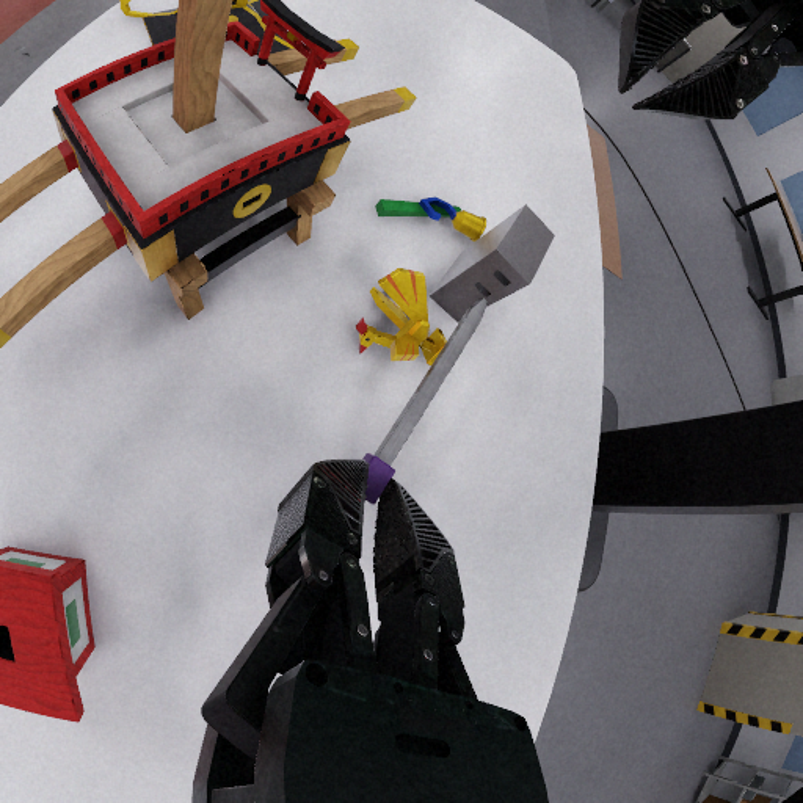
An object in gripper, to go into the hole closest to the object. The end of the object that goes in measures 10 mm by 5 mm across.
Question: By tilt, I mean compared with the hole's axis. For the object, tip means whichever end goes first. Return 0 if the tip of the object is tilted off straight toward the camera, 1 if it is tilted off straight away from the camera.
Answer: 0
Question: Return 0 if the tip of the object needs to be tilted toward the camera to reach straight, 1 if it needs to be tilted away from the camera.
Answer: 1
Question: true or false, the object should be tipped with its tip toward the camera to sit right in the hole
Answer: false
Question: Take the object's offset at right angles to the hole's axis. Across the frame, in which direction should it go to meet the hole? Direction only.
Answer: left
